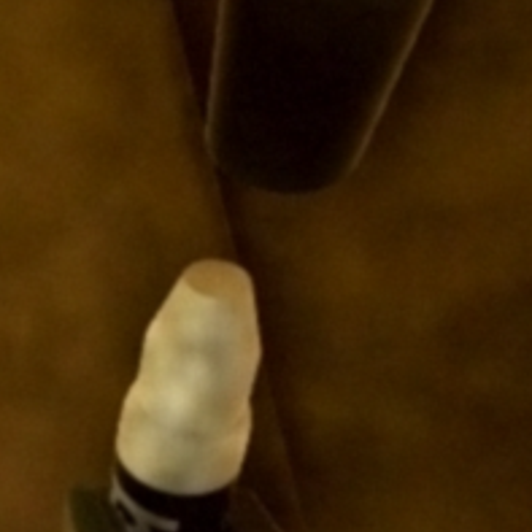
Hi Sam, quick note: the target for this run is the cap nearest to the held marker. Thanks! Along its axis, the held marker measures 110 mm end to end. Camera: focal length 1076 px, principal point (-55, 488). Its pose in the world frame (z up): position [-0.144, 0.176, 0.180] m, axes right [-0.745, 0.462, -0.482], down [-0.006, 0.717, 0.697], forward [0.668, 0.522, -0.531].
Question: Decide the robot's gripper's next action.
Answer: Tilt the held marker's tail end 6° away from the camera, pivoting on its leading end. Move the held marker 3.0 mm right and 3.2 mm towards the camera. Then slide it straight in.
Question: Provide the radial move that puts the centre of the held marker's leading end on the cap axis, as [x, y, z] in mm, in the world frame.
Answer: [-3.0, 1.8, 2.7]
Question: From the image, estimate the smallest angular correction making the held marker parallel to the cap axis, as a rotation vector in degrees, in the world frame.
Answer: [-5, 3, -2]
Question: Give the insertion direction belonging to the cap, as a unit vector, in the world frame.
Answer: [-0.52, -0.85, 0.01]
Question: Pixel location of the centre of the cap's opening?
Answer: (281, 146)
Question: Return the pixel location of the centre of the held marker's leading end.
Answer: (217, 279)
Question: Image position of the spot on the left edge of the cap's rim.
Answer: (209, 132)
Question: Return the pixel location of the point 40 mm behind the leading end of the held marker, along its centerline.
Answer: (166, 505)
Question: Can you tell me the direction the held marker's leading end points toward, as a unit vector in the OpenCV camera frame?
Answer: [0.01, -0.69, -0.72]
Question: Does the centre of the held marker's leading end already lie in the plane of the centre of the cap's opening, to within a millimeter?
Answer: no
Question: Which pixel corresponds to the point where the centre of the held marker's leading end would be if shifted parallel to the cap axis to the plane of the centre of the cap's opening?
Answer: (256, 122)
